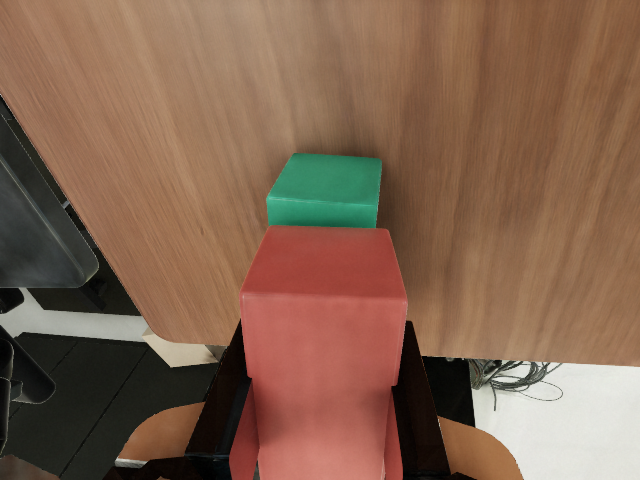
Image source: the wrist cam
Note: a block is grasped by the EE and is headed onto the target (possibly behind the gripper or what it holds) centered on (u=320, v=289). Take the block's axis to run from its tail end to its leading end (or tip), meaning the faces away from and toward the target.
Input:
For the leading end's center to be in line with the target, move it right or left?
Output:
left
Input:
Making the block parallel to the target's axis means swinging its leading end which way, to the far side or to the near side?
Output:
near side
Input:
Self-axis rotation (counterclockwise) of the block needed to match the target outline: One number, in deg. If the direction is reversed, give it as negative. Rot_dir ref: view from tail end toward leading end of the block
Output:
-1
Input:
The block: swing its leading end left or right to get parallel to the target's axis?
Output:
right
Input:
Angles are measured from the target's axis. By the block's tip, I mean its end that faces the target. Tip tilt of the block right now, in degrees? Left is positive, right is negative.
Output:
+5°
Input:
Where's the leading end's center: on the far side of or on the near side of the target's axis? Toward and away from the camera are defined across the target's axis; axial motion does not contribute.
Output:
far side
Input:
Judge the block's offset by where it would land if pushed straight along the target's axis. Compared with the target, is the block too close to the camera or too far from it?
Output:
Too far
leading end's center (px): [326, 324]
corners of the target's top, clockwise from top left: [263, 195], [379, 206], [362, 358], [280, 345]
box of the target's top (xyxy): [263, 195, 379, 358]
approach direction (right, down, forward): [0.19, -0.58, 0.79]
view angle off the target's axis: 45°
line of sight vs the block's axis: 39°
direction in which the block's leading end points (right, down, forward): [0.07, -0.44, 0.90]
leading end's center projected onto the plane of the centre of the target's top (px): [332, 299]
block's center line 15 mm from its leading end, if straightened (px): [315, 371]
